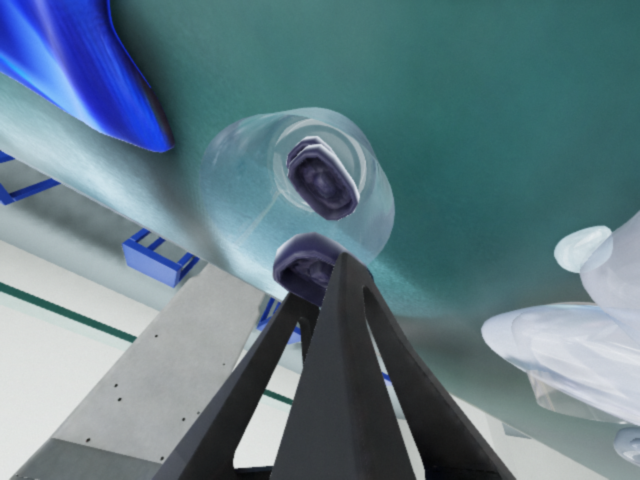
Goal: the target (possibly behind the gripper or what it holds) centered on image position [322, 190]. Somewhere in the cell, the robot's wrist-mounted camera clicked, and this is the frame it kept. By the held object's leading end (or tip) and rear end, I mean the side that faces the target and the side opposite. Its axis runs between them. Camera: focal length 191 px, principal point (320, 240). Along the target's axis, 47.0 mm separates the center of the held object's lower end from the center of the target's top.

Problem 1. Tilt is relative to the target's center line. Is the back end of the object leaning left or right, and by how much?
Right, 11°
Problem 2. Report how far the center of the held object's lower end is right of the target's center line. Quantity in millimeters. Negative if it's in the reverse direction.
16.1
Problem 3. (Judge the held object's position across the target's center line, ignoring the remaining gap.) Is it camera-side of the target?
No.
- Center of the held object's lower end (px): (326, 265)
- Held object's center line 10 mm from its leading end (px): (326, 282)
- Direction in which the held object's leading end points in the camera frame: [0.03, -0.69, 0.72]
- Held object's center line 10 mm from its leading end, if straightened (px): (321, 282)
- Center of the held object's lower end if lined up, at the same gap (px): (299, 241)
